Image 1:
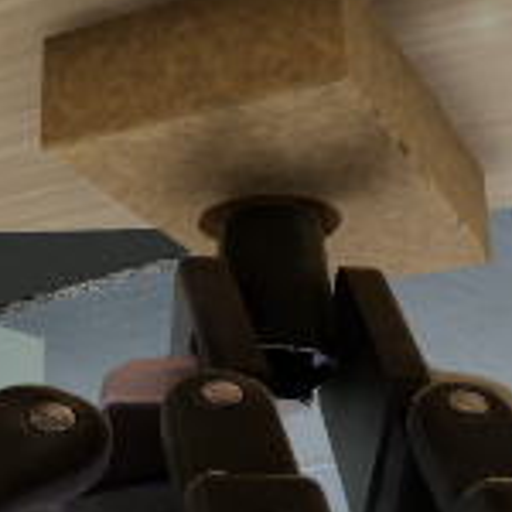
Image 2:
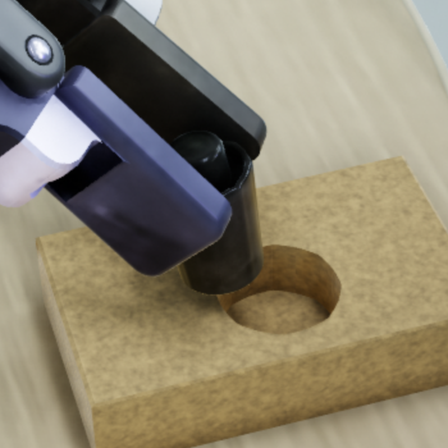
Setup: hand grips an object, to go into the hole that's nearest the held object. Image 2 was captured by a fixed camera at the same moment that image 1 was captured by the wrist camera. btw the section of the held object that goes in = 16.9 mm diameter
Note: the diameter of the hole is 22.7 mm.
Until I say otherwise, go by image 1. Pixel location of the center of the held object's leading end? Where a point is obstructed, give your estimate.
[269, 228]
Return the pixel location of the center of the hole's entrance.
[269, 223]
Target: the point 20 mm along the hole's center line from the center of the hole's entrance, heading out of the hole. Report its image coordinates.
[273, 344]
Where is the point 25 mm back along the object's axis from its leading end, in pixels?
[276, 383]
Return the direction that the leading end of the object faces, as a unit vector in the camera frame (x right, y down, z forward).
[0.03, -0.91, 0.42]
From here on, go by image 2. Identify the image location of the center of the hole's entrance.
[278, 288]
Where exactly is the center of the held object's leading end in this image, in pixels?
[221, 265]
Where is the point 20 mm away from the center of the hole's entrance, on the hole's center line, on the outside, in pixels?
[279, 209]
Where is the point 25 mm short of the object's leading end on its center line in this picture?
[197, 162]
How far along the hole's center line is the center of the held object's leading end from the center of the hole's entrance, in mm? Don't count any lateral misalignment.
5.1 mm
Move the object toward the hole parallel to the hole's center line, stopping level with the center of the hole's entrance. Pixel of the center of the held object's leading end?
[222, 285]
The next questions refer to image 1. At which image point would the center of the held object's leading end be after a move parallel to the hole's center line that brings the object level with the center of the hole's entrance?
[268, 197]
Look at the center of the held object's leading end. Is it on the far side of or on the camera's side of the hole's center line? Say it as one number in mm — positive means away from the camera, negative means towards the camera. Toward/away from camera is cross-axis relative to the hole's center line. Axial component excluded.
-10.3
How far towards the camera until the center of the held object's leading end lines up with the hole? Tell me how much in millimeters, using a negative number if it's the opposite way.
-10.3
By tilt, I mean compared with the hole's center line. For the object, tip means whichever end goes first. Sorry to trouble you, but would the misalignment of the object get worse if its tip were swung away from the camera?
Yes
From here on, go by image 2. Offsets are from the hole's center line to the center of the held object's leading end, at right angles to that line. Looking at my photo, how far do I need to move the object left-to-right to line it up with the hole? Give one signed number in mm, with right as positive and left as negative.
+10.3 mm
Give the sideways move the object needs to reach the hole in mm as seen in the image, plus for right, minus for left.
+10.3 mm
